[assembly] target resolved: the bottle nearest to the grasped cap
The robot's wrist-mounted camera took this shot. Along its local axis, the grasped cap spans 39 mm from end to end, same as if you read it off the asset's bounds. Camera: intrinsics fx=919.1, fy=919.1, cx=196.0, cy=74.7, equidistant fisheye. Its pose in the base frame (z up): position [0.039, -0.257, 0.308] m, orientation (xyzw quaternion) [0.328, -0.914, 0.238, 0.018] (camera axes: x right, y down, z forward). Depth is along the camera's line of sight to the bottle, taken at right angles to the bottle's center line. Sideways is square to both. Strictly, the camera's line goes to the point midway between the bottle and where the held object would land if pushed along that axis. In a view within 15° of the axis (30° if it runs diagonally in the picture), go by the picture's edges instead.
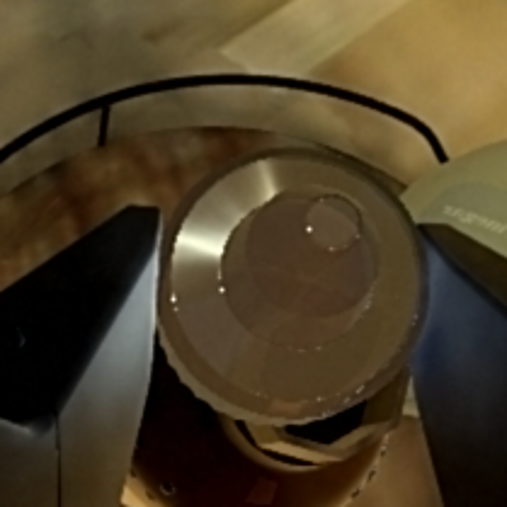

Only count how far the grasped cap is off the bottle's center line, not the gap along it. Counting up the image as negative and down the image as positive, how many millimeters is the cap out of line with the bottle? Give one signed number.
-11.8 mm

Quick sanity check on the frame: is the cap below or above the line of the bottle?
Above

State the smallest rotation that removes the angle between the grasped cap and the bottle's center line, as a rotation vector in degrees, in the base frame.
[7, -6, 0]

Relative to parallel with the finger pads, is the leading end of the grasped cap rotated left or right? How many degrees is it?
0 degrees

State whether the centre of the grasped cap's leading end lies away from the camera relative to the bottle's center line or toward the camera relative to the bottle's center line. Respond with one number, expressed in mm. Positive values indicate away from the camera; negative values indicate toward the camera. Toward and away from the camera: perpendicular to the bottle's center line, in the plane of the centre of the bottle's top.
-8.8

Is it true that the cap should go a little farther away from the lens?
Yes

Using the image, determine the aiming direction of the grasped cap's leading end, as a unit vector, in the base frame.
[-0.11, -0.11, -0.99]

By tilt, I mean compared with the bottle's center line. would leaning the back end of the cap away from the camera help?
yes

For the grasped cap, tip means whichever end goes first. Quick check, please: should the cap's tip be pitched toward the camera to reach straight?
Yes

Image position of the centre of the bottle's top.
[333, 373]

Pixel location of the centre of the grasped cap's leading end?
[278, 303]

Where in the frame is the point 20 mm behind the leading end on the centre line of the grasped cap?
[301, 269]

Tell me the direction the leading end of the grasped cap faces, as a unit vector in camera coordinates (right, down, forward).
[-0.03, 0.41, 0.91]

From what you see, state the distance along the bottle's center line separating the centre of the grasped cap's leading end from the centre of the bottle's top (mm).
18.0

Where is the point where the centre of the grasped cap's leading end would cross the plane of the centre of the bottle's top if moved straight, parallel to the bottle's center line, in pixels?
[243, 327]

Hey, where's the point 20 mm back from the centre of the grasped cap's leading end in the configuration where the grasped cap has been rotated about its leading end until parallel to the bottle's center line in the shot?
[331, 265]
